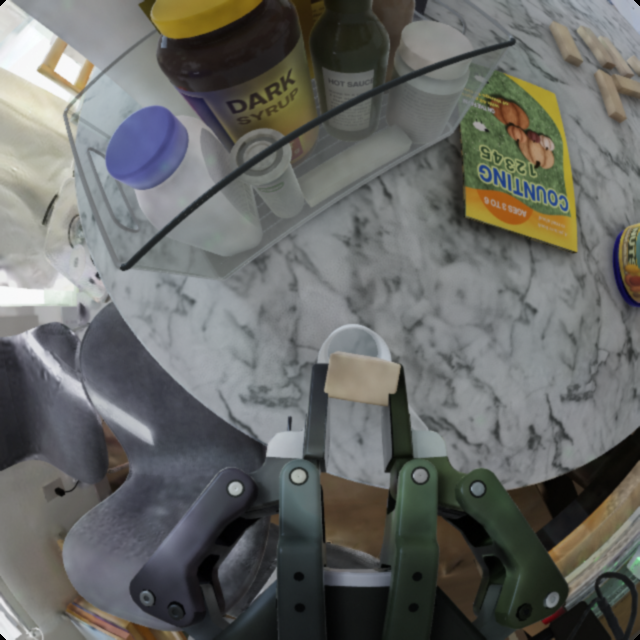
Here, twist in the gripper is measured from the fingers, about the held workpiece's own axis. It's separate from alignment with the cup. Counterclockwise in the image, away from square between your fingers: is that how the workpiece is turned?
No

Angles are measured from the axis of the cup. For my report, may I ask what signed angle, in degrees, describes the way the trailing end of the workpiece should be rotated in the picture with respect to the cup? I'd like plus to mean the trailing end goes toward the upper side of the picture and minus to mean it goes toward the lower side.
-7.6°

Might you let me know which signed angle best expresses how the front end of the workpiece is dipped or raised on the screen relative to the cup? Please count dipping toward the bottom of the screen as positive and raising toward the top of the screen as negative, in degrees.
+7.6°

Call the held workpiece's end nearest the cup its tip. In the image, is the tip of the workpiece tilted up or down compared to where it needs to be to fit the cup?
down
